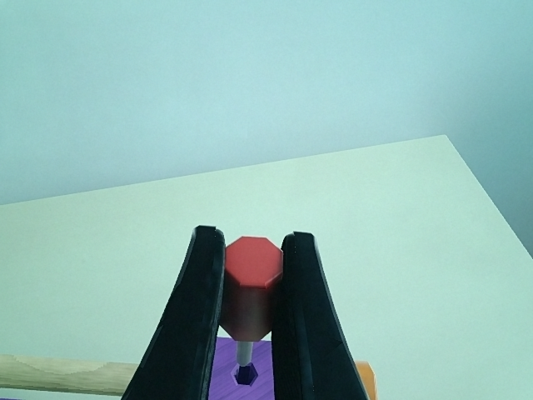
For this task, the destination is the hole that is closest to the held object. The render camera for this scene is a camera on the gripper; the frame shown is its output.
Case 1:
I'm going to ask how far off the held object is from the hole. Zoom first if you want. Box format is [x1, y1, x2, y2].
[160, 260, 300, 400]
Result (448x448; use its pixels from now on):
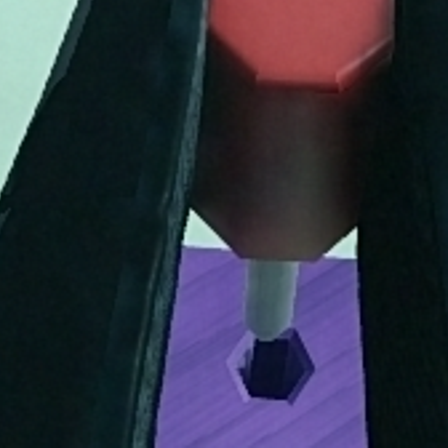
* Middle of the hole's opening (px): [270, 364]
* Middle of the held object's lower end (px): [265, 330]
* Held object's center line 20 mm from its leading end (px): [277, 213]
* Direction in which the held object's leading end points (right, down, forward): [-0.08, 0.67, 0.73]
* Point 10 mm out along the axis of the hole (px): [277, 323]
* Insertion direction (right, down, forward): [-0.09, 0.62, 0.78]
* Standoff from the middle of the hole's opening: 12.5 mm
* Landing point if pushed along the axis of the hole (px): [258, 382]
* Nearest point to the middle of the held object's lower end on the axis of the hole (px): [278, 311]

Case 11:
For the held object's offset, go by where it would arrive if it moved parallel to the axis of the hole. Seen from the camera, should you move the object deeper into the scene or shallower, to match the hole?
Deeper

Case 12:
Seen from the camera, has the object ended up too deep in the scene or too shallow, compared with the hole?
Too shallow

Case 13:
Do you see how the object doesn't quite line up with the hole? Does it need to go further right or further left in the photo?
It needs to go further right.

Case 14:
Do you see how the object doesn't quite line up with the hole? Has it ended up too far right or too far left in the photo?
It's ended up too far left.

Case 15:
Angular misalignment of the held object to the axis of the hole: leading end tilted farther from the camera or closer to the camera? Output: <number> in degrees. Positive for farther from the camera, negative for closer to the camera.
-3.8

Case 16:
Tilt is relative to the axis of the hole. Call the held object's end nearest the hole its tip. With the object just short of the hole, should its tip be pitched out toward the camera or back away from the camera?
Back away from the camera

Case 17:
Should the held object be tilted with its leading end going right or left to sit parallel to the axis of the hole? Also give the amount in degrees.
1.1 deg left
